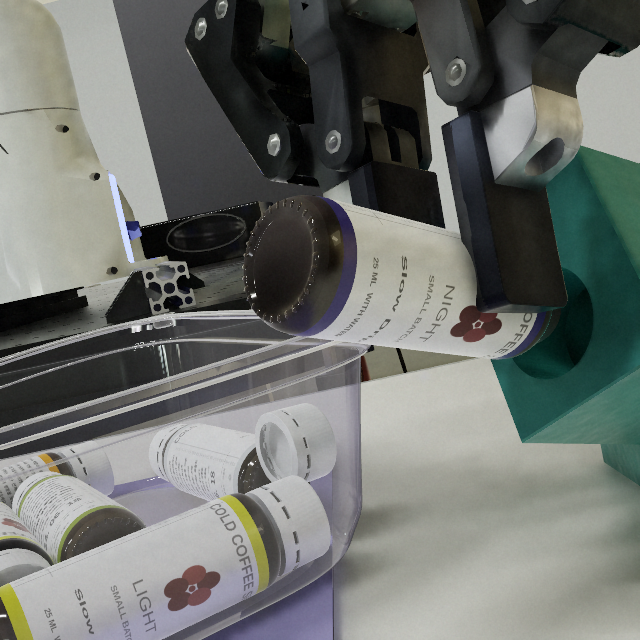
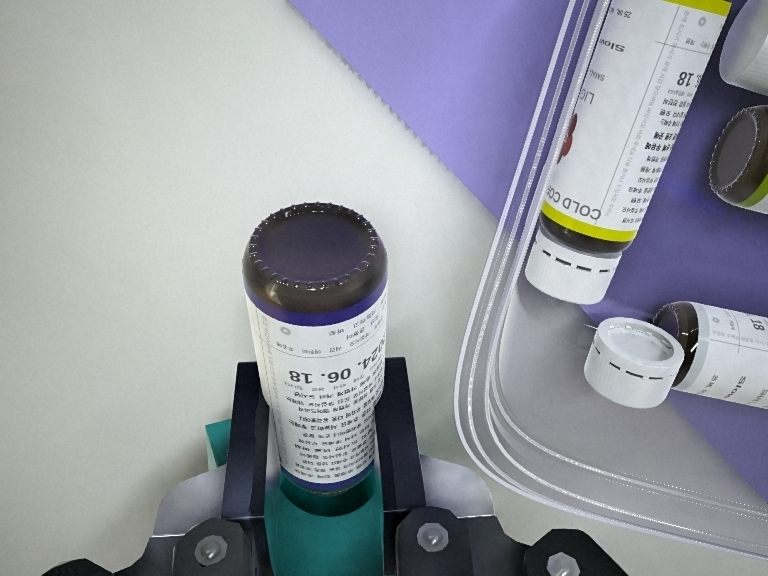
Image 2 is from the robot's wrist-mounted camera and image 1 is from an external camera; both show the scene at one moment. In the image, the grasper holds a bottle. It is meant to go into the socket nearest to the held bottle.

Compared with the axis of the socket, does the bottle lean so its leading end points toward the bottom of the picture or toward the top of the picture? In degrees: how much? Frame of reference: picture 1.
Down, 2°
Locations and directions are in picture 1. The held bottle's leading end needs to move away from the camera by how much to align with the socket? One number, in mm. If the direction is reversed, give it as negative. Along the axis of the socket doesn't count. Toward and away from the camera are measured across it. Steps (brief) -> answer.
Picture 1: leading end at (530, 308), socket at (546, 322)
Picture 2: leading end at (328, 464), socket at (328, 466)
Let g be the gap along the axis, d the offset away from picture 1's camera, and s the offset downward in picture 1
s ≈ -2.6 mm
In picture 1 it looks 3.8 mm out along the axis: 0.67 g + 0.75 d + 0.01 s = 3.8
In picture 2 it looks -0.1 mm across the axis (right is positive): 0.98 d + 0.17 s = -0.1
Solving: g = 5.3 mm, d = 0.3 mm
Final answer: -0.3
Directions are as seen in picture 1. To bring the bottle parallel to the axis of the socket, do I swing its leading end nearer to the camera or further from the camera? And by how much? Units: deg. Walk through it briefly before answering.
Leading end at (530, 308)
50 mm back along its center line: (365, 277)
If it were straight, that would be at (345, 282)
The difference has a component of 17.7 px nearer to the camera
At about 3.12 px/mm, that's 17.7 / 3.12 = 5.7 mm
Its rear end leans asin(5.7 / 50) = 7° that way, so its leading end points further from the camera
Final answer: Nearer, 7°
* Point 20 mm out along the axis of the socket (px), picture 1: (481, 314)
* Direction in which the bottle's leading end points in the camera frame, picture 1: [0.76, 0.10, 0.64]
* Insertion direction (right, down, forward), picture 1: [0.83, 0.09, 0.55]
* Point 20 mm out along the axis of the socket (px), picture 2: (336, 420)
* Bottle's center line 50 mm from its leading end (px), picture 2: (319, 323)
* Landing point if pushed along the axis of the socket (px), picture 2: (326, 476)
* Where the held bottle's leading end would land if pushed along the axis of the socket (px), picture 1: (546, 310)
